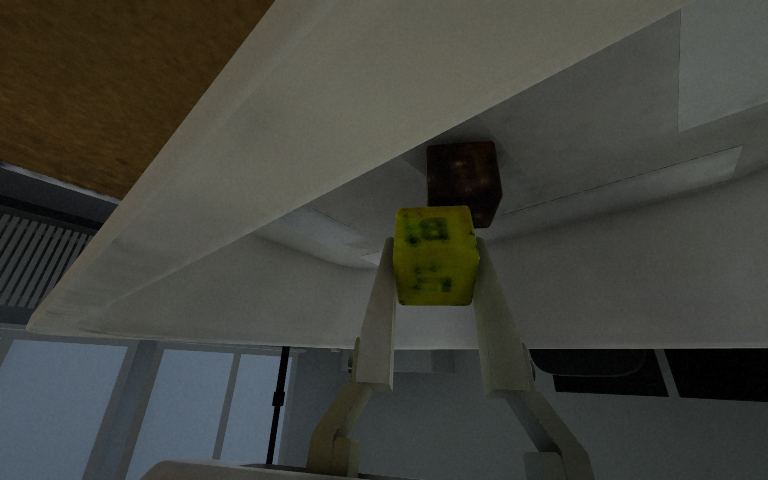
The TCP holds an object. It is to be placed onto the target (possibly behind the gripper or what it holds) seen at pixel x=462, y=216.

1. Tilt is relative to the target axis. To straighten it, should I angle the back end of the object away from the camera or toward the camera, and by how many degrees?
Away from the camera, 21 degrees
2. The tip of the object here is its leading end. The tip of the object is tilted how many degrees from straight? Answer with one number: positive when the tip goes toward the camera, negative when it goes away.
-21°
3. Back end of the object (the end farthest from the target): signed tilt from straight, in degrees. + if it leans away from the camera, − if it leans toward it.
-21°
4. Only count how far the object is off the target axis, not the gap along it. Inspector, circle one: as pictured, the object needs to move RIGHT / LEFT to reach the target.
Right
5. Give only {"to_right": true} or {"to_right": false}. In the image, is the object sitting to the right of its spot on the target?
{"to_right": false}
